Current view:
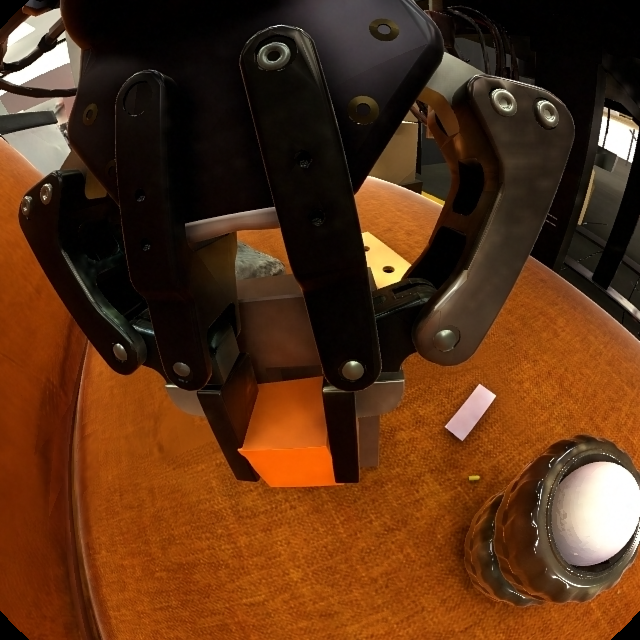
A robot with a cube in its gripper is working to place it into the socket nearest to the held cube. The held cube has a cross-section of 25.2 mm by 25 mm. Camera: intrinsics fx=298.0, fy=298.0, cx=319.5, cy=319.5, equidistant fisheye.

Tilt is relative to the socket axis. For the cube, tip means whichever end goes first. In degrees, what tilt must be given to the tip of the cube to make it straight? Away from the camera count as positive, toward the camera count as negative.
+8°
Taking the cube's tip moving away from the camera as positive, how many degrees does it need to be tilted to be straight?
8°
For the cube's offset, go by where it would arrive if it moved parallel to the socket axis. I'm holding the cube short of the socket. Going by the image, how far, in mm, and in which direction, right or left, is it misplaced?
4.2 mm, left
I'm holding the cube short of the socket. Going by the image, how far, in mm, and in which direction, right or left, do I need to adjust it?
4.2 mm, right
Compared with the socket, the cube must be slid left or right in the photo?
Right
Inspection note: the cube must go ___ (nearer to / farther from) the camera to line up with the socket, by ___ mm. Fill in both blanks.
Nearer to, 1.0 mm
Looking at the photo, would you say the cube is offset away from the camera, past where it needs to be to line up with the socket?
Yes
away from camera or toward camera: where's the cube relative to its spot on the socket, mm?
away from camera, 1.0 mm
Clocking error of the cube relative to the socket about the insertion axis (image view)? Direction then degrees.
CCW 7 deg
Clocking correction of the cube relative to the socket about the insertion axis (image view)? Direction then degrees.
CW 7 deg
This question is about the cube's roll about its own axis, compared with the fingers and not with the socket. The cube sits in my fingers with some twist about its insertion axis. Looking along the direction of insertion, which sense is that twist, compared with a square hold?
Counterclockwise
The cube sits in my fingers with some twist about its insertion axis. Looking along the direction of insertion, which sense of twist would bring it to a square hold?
Clockwise
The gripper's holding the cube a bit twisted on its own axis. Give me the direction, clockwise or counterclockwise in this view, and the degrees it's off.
Counterclockwise, 7°
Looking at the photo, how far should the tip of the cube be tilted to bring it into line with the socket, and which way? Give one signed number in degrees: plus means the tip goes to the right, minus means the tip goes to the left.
2°
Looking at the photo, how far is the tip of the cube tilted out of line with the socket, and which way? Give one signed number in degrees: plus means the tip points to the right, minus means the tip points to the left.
-2°
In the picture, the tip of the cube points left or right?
left
